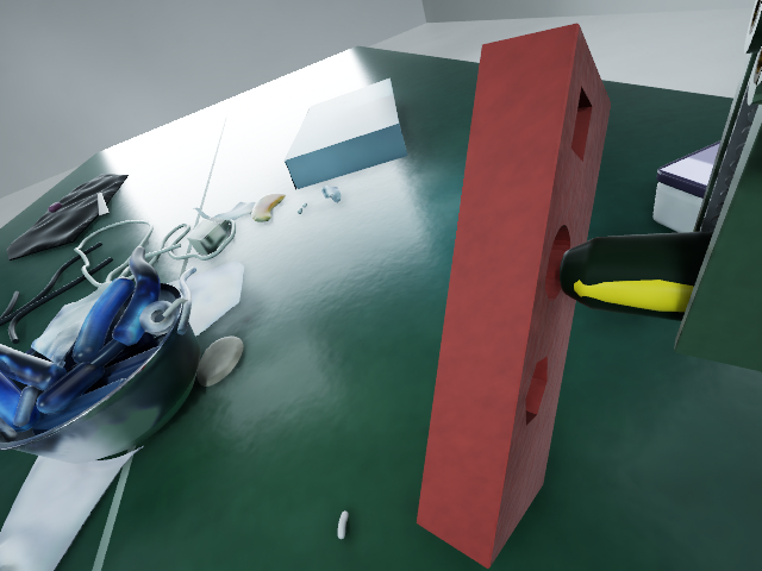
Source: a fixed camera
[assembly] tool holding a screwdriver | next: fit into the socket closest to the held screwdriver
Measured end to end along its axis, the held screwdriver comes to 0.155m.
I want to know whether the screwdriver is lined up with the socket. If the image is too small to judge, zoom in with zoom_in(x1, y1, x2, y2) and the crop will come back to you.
zoom_in(490, 180, 700, 390)
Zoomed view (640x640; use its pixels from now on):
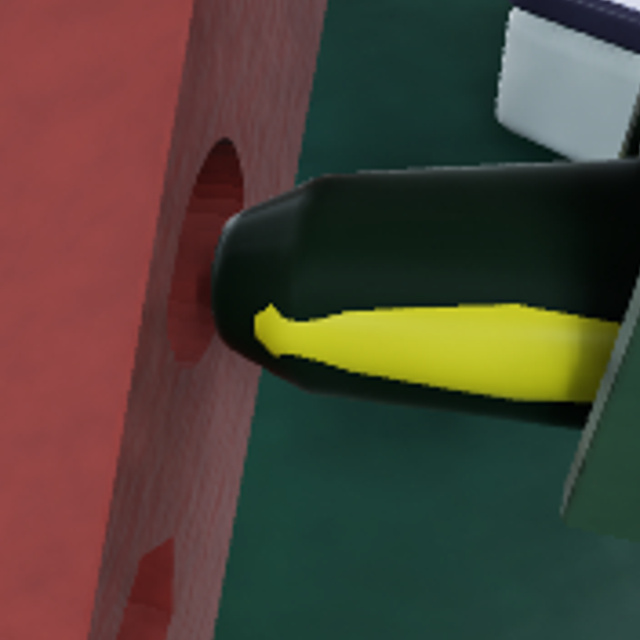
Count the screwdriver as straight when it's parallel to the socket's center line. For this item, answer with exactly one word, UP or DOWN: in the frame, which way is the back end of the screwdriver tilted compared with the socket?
UP
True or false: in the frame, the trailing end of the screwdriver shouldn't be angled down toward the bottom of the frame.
False
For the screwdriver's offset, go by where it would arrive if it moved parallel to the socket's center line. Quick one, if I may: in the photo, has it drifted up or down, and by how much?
Down, 2.5 mm
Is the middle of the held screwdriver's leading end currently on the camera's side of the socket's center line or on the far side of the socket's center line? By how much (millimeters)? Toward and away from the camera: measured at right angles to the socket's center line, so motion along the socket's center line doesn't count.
1.4 mm to the far side
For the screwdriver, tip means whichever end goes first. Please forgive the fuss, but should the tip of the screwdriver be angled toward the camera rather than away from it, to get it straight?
Yes
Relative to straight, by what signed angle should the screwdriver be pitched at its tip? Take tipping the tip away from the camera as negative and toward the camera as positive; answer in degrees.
+4°
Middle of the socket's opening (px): (208, 255)
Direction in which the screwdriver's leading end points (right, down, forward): [-0.75, -0.07, 0.66]
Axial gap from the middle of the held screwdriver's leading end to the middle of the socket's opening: 1.1 mm
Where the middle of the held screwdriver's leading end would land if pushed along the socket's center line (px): (207, 278)
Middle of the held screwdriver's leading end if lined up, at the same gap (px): (218, 256)
